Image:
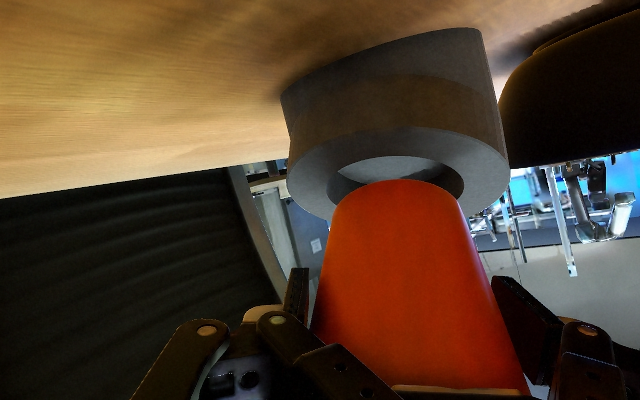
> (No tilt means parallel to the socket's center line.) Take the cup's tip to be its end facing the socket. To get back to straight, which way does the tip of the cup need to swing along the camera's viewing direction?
Toward the camera
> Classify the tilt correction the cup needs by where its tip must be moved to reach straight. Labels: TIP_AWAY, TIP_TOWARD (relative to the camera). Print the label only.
TIP_TOWARD
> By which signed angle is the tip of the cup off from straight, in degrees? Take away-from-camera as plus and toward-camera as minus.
+11°
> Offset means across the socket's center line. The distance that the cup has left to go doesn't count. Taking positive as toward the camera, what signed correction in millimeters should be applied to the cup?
-8 mm
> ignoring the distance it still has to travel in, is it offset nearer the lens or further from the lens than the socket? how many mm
nearer the lens, 8 mm
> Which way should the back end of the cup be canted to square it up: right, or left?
It should be canted left.
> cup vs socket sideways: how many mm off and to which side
1 mm, right
